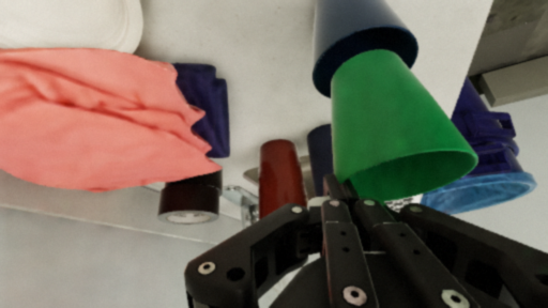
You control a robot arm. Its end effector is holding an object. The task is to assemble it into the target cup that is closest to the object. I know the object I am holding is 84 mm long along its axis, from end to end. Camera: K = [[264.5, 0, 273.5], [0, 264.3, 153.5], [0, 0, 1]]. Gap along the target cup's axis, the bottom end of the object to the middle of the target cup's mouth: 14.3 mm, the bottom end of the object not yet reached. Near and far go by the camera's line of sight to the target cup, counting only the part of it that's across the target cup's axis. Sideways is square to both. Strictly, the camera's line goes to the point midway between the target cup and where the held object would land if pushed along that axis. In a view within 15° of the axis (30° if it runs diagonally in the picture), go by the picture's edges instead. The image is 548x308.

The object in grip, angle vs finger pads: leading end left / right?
Left

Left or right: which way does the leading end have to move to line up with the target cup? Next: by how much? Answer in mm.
Right, 0.3 mm

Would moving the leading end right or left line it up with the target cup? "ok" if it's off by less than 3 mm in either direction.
ok

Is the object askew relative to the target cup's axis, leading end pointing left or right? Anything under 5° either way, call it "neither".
neither

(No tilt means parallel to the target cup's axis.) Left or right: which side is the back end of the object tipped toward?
Right

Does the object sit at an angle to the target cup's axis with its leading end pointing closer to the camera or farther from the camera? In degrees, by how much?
0°

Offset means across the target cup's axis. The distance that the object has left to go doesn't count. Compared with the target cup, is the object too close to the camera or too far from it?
Too close

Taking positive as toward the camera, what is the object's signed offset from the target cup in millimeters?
+7.8 mm
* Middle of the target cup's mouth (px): [363, 69]
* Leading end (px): [365, 77]
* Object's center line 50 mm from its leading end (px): [385, 134]
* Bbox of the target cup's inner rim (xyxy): [314, 27, 415, 99]
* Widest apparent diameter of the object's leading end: 76 px
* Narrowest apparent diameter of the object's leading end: 44 px
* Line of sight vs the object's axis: 51°
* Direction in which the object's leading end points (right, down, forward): [-0.10, -0.88, 0.47]
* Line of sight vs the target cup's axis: 50°
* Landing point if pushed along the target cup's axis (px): [360, 63]
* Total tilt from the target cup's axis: 2°
